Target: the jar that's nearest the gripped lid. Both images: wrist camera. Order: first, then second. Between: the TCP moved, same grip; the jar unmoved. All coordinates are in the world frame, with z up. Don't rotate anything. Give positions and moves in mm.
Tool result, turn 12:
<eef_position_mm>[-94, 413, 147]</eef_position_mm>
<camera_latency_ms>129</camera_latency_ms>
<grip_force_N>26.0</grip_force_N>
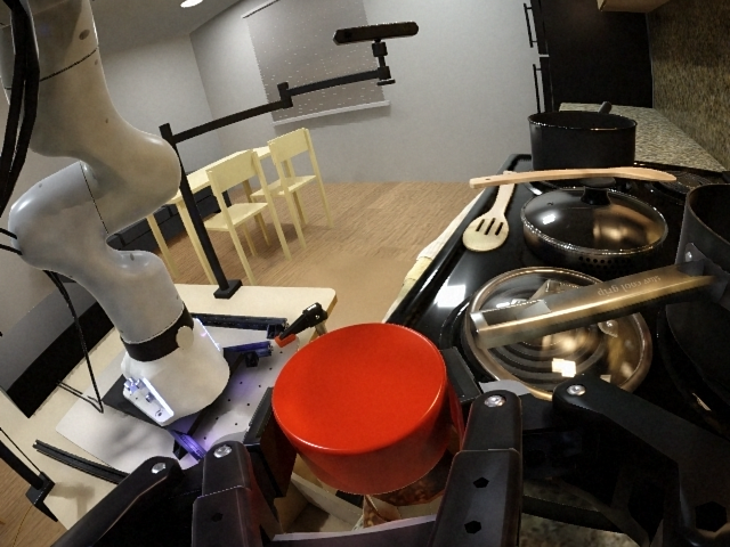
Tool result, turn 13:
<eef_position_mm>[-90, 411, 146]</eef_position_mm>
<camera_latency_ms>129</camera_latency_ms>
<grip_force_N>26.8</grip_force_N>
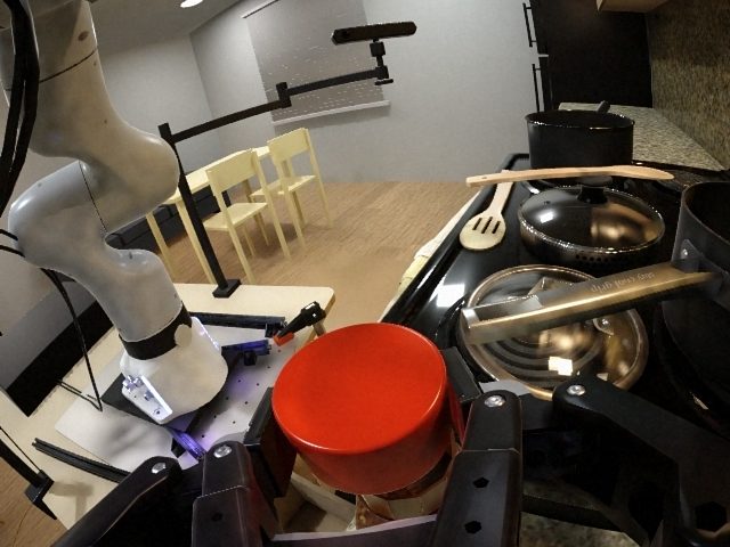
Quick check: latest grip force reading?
26.8 N

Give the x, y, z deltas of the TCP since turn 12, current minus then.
[4, -2, -1]

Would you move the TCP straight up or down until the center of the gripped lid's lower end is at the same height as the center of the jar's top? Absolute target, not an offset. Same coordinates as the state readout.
[-90, 411, 116]

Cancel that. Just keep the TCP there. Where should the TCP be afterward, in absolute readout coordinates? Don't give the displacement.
[-90, 411, 146]
